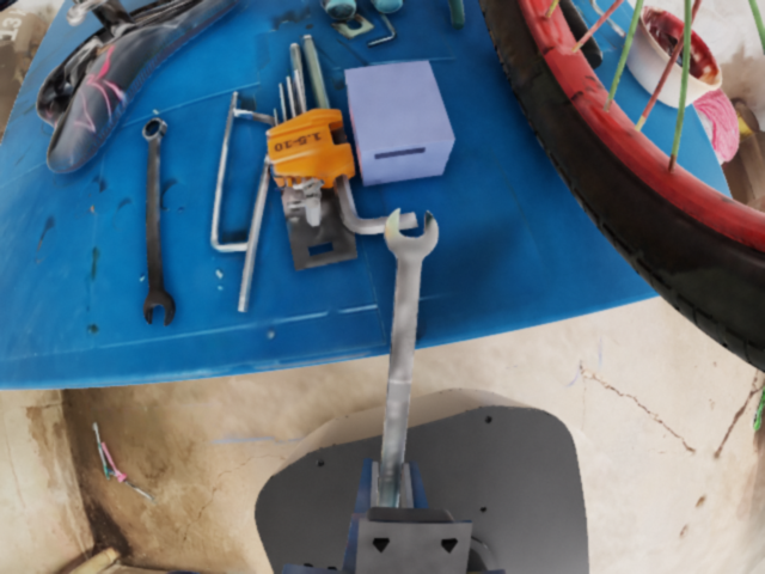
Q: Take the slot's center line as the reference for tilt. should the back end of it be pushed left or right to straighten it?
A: right

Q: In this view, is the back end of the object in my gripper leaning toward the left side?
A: Yes

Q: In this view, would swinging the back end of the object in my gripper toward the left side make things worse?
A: Yes

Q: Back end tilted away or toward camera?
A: away

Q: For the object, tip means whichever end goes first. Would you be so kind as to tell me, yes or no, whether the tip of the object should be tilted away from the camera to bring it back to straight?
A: Yes

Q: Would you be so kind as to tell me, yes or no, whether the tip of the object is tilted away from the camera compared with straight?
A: No

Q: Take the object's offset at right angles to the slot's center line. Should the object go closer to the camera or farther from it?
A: Farther
